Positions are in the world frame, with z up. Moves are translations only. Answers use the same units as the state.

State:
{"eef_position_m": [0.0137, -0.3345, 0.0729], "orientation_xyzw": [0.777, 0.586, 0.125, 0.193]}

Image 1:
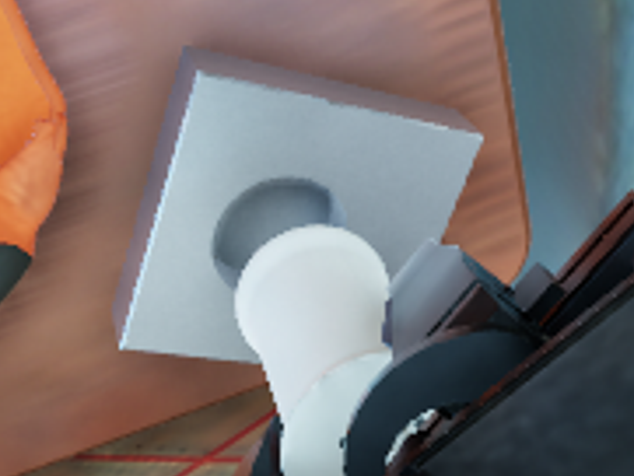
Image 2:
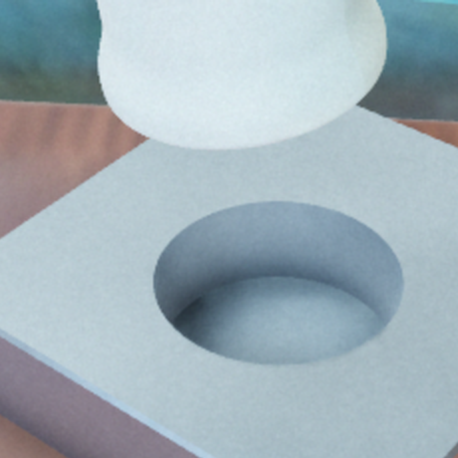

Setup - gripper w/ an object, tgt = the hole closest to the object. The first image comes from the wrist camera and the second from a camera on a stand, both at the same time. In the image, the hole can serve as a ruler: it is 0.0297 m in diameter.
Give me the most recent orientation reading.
[0.777, 0.586, 0.125, 0.193]
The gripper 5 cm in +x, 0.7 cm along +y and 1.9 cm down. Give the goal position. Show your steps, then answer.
Now at [0.0137, -0.3345, 0.0729]
Move by [0.0500, 0.0070, -0.0190]
x: 0.0137 + 0.0500 = 0.0637
y: -0.3345 + 0.0070 = -0.3275
z: 0.0729 - 0.0190 = 0.0539
So: [0.0637, -0.3275, 0.0539]
